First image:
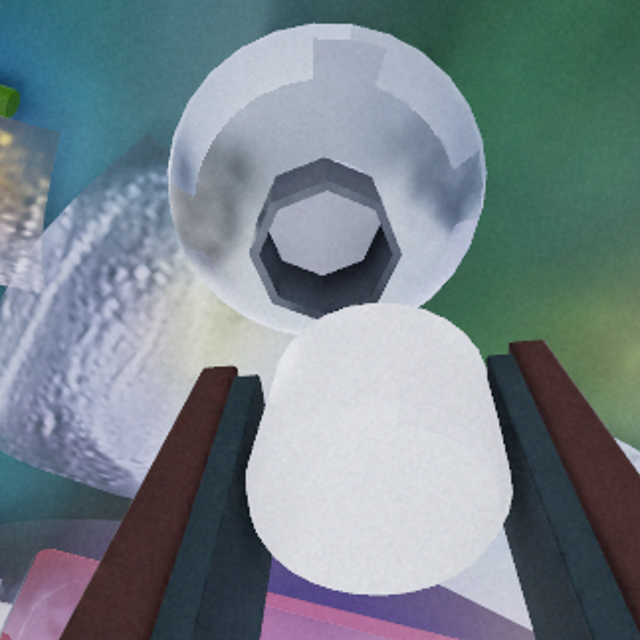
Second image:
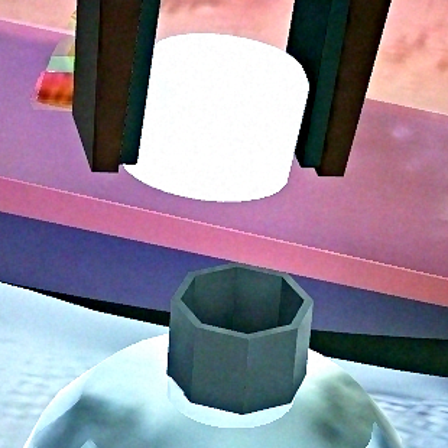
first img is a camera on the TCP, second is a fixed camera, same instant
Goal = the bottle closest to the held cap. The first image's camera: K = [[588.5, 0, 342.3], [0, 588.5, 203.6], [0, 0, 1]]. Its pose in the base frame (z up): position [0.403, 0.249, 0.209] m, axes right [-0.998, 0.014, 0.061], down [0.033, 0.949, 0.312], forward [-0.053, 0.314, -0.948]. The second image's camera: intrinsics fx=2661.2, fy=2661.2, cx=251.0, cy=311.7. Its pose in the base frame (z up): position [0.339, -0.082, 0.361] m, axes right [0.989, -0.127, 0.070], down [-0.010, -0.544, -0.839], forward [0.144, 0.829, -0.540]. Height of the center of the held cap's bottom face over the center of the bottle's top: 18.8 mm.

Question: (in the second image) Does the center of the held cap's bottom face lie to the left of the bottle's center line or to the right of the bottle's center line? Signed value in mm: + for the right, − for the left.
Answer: -7.8
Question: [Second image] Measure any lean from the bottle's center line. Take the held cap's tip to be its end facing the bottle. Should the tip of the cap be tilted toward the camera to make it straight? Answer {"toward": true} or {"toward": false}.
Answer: {"toward": false}
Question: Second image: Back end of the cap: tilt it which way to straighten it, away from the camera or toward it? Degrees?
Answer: Toward the camera, 6°
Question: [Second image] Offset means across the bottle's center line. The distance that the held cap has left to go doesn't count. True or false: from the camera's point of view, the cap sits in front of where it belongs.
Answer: False
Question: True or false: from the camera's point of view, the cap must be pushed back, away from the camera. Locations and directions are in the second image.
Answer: False
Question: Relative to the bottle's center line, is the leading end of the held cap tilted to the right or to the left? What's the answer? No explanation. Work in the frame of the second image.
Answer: left
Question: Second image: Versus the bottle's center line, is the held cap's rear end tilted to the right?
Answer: yes
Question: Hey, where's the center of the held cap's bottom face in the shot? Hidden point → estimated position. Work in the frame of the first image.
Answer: (380, 392)
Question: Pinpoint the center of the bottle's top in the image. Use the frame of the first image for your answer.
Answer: (327, 254)
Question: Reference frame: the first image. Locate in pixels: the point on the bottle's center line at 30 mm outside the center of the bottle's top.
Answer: (337, 365)
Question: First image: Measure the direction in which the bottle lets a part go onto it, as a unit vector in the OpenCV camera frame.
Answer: [-0.06, -0.31, 0.95]
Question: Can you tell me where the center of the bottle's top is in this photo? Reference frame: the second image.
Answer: (241, 300)
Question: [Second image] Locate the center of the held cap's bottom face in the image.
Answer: (204, 165)
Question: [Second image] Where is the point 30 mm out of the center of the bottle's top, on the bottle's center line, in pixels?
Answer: (254, 141)
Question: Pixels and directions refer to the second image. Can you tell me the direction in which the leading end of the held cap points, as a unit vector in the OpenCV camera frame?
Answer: [-0.14, 0.89, 0.44]
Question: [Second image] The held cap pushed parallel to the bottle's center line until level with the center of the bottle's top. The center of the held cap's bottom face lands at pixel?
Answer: (197, 262)
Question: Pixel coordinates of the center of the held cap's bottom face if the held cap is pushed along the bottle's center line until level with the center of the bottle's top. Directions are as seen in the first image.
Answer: (366, 320)
